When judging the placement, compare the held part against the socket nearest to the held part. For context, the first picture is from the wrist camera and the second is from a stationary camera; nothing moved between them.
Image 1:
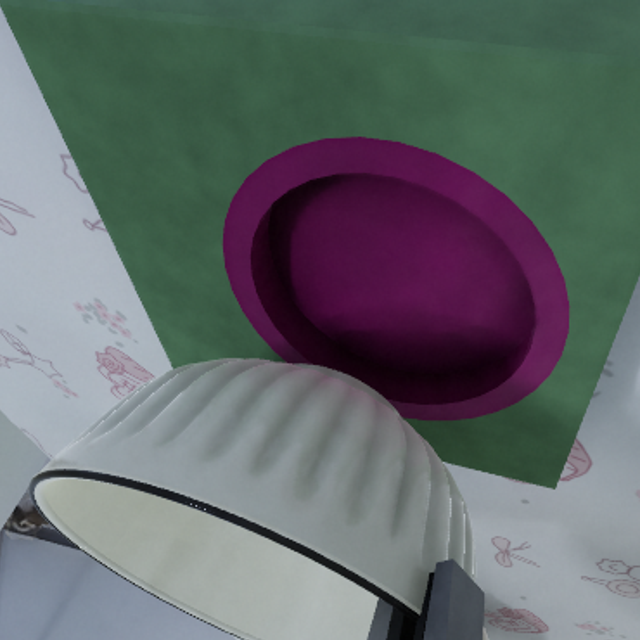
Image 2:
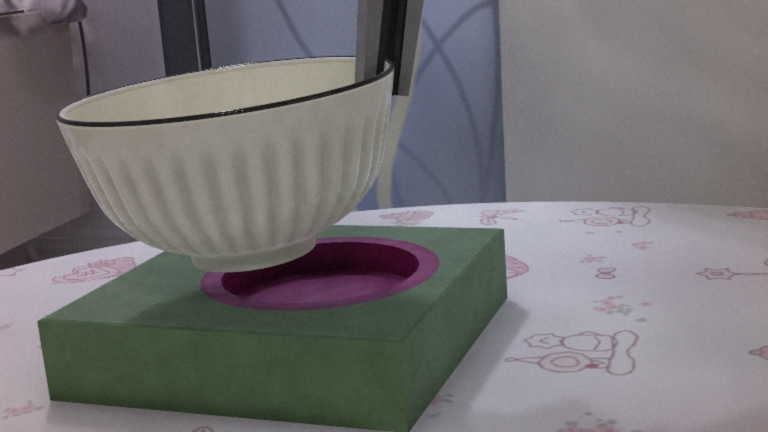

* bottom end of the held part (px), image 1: [335, 415]
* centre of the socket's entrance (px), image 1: [386, 309]
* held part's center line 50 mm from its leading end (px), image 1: [266, 560]
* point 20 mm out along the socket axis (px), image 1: [363, 365]
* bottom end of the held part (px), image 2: [254, 251]
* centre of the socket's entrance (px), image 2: [320, 269]
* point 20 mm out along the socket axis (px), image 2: [315, 221]
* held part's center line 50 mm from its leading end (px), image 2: [232, 120]
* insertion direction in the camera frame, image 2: [0.08, 0.97, 0.25]
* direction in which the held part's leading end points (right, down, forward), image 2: [0.13, 0.96, 0.26]
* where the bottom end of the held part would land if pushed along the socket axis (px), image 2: [259, 293]
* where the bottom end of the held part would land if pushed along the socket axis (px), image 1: [353, 374]

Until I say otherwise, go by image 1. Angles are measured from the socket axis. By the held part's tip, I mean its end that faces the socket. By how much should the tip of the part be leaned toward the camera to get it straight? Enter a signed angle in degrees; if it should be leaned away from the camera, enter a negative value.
-3°

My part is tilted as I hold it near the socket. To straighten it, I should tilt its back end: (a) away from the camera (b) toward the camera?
b

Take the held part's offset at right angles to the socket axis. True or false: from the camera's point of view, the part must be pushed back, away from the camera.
False

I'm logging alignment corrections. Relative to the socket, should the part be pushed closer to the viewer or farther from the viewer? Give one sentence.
It should be pushed closer to the viewer.

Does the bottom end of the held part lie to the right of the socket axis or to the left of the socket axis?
left

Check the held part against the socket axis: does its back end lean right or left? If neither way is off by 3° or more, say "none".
none

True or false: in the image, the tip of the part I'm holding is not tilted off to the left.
True
